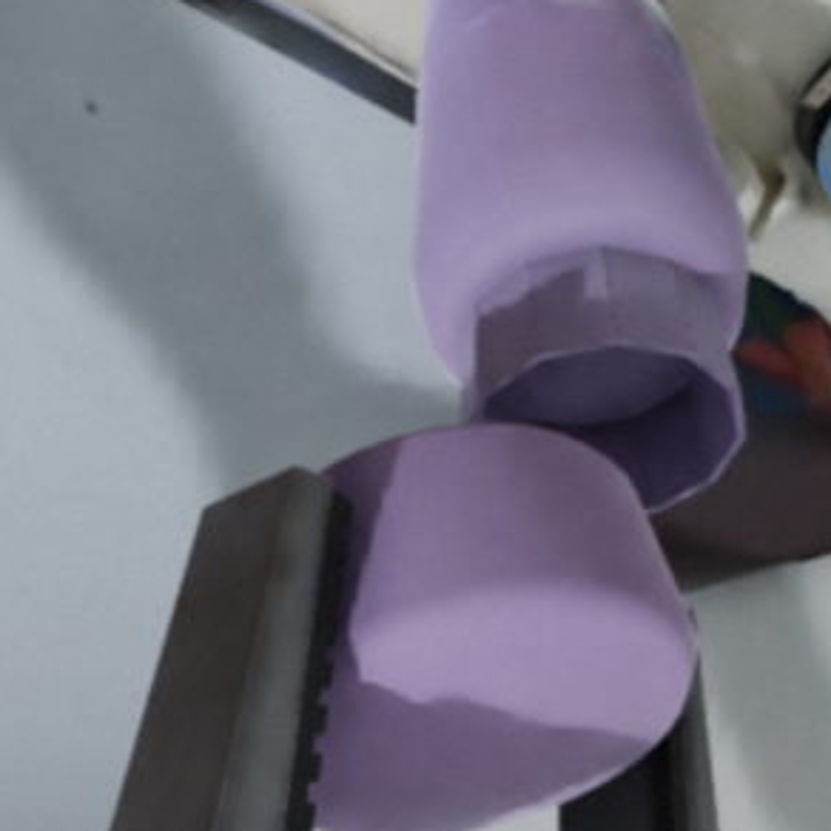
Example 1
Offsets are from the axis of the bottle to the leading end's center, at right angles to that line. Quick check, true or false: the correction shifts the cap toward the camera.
False

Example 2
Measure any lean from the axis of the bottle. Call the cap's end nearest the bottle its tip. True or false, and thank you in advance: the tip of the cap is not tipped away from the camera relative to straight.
False

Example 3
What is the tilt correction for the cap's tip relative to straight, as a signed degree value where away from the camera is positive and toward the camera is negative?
-2°

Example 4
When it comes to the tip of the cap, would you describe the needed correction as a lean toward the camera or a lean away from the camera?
Toward

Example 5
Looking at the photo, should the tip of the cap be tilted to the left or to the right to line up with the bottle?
To the right.

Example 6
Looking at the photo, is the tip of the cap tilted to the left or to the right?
To the left.

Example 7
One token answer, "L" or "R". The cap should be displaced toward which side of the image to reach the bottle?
R
